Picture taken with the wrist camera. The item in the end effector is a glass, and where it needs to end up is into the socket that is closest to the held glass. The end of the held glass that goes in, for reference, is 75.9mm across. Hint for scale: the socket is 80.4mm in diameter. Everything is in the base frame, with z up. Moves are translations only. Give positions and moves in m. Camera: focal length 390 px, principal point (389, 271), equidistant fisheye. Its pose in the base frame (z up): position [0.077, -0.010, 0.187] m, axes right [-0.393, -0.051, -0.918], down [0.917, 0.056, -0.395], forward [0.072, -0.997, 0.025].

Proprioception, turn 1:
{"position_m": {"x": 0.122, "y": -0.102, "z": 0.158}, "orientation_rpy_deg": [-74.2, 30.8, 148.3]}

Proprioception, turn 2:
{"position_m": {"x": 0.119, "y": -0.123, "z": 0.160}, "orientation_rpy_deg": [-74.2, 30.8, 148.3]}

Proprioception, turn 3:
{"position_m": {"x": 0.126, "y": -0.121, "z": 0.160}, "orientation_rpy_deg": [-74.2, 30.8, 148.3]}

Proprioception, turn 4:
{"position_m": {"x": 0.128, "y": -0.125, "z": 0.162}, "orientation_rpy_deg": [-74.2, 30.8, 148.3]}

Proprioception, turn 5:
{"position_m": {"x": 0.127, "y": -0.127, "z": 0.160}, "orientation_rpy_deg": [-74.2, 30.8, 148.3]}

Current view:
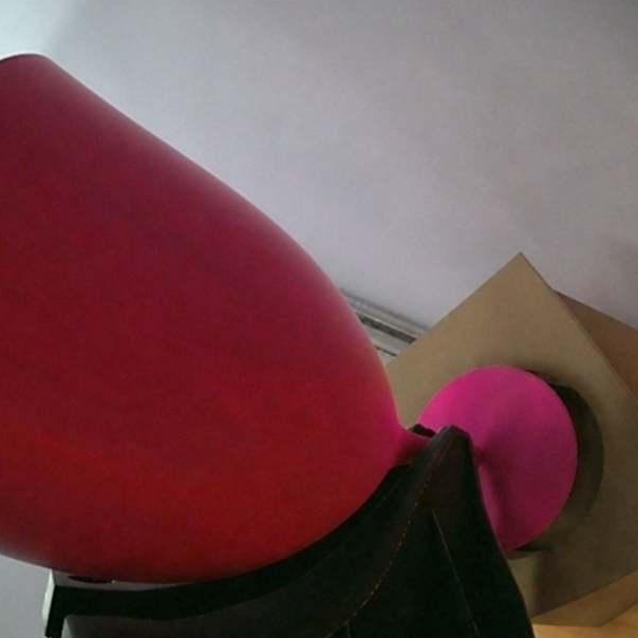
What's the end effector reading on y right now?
-0.127
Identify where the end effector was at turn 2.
{"x": 0.119, "y": -0.123, "z": 0.160}
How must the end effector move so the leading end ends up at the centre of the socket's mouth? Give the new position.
{"x": 0.127, "y": -0.130, "z": 0.149}
